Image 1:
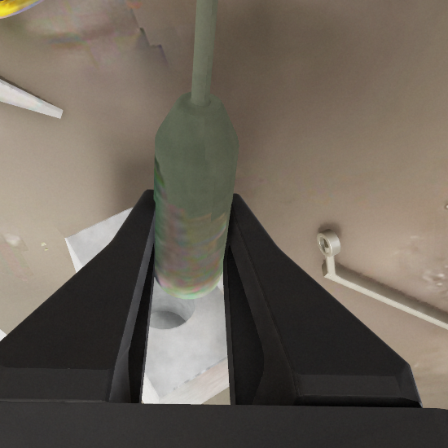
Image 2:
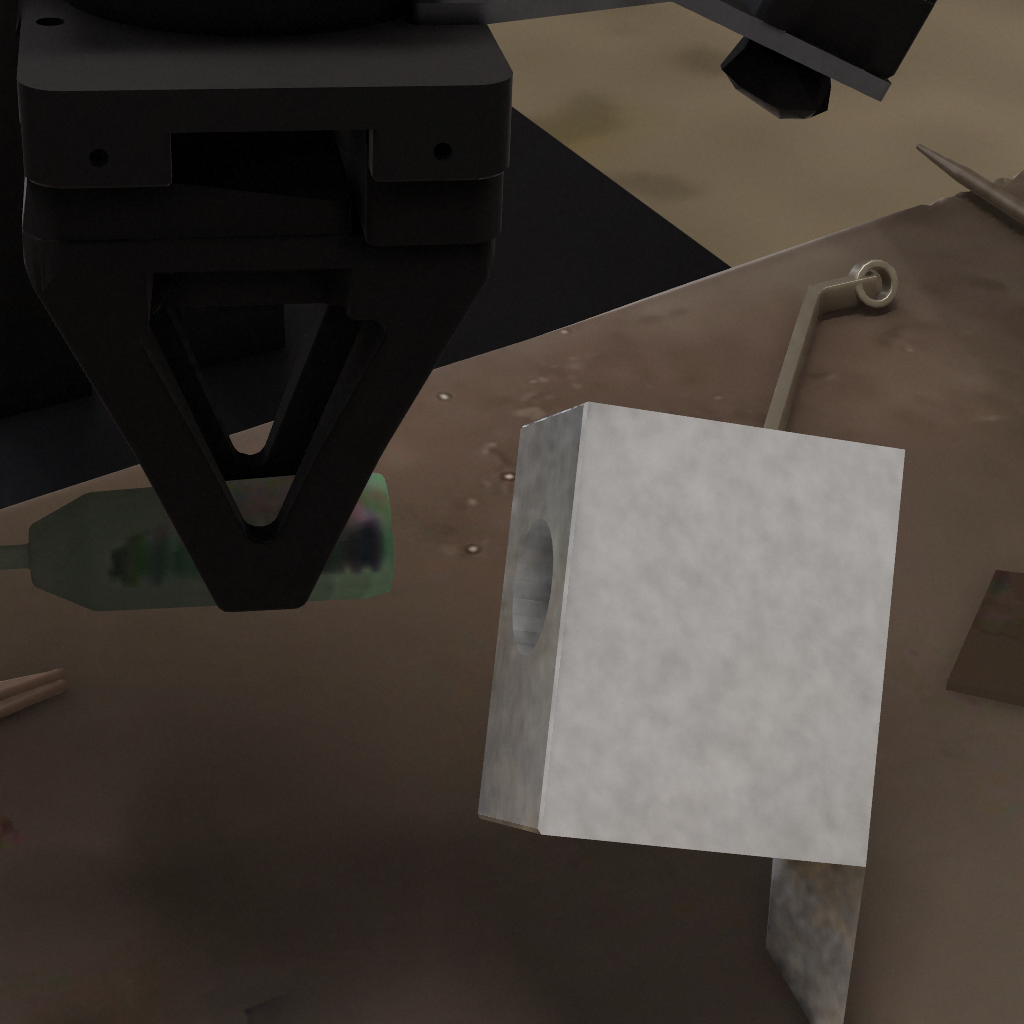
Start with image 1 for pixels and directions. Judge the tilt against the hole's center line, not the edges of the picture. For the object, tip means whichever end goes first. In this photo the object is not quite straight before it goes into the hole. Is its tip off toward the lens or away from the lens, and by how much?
Toward the lens, 13°
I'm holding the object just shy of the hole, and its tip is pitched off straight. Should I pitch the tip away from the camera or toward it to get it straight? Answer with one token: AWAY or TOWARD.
AWAY
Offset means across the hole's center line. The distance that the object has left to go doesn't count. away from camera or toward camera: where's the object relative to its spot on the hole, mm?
toward camera, 3 mm
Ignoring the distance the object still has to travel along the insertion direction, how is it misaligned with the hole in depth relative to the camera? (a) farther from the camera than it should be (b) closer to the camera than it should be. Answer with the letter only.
b
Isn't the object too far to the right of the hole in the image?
Yes
